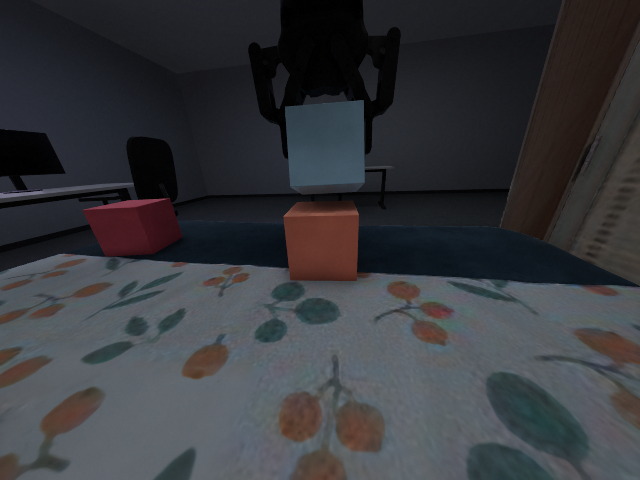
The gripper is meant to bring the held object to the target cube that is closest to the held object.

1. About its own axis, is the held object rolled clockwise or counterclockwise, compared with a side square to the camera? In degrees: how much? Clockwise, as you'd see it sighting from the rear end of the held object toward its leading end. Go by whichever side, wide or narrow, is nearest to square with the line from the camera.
Clockwise, 1 degree
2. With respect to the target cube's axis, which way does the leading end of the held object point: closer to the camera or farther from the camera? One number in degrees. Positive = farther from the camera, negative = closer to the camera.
-14
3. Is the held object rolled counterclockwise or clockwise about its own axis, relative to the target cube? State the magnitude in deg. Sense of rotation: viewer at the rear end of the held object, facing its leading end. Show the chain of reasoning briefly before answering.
Across its leading end, its midline runs from (296, 191) to (359, 188)
Matched to the target cube, that would run from (297, 191) to (360, 188)
So it's rolled about 1° counterclockwise
Answer: Counterclockwise, 1 degree
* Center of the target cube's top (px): (322, 207)
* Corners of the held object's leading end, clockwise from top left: (290, 187), (365, 183), (356, 191), (302, 194)
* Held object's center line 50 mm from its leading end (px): (326, 142)
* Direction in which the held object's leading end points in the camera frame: [0.04, 0.99, 0.13]
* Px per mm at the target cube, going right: 0.9
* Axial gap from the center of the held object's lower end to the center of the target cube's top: 16.2 mm
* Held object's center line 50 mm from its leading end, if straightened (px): (326, 139)
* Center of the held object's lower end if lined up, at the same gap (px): (322, 191)
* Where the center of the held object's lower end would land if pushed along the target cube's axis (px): (328, 204)
